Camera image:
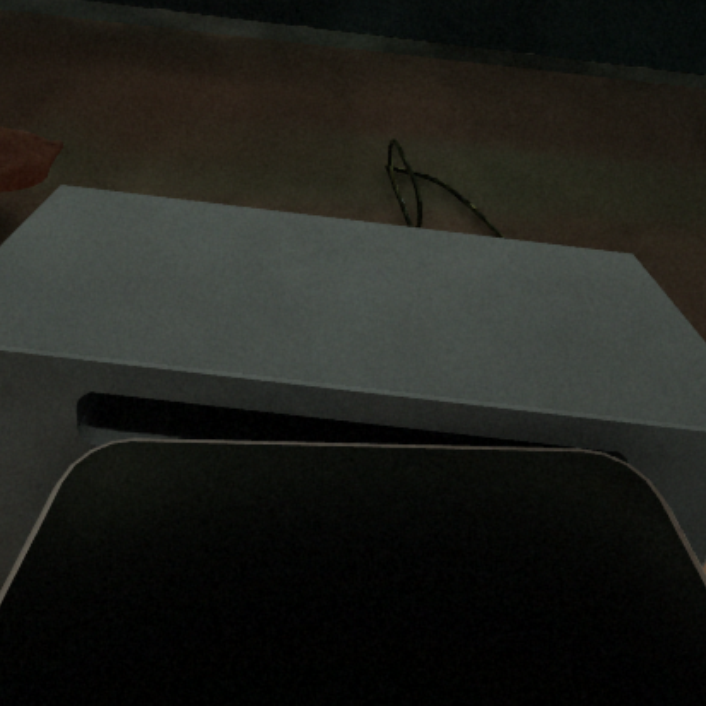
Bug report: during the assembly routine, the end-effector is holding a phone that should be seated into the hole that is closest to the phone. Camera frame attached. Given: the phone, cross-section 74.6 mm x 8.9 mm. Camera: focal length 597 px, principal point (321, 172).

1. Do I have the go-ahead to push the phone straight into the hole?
No. Turn the phone 8 degrees clockwise, as seen from its rear end. Then guide it straight in.
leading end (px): (353, 458)
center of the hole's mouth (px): (352, 448)
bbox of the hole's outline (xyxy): [77, 394, 627, 500]
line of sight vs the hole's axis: 49 degrees
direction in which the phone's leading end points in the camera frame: [0.04, -0.40, 0.92]
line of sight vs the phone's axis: 49 degrees
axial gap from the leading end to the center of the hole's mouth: 1.5 mm
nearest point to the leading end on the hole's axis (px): (352, 458)
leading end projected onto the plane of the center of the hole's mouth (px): (353, 448)
